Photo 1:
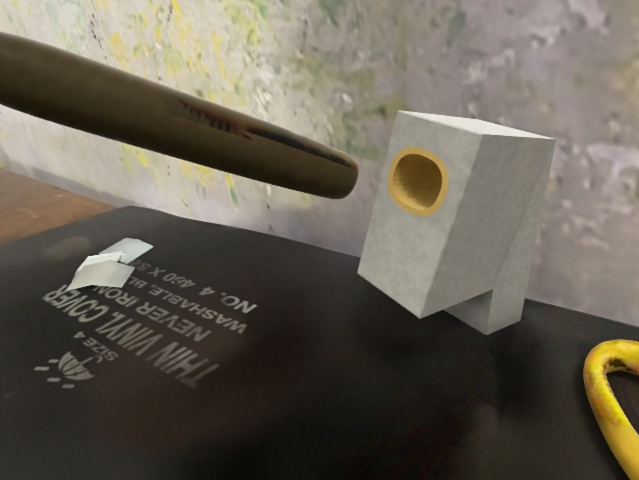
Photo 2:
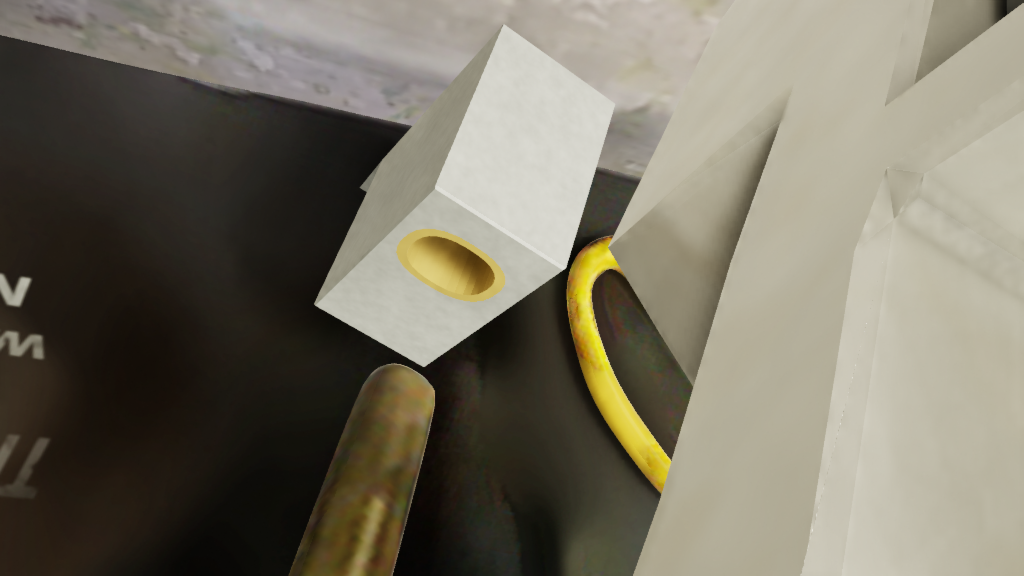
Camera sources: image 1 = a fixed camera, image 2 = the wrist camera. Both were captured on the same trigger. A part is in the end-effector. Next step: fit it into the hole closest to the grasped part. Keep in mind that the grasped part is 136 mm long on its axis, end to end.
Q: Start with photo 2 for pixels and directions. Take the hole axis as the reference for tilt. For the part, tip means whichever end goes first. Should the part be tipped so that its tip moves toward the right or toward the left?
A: Its tip should move toward the right.

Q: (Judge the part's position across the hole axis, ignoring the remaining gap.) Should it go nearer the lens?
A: No

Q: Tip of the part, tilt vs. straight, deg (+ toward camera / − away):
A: -14°
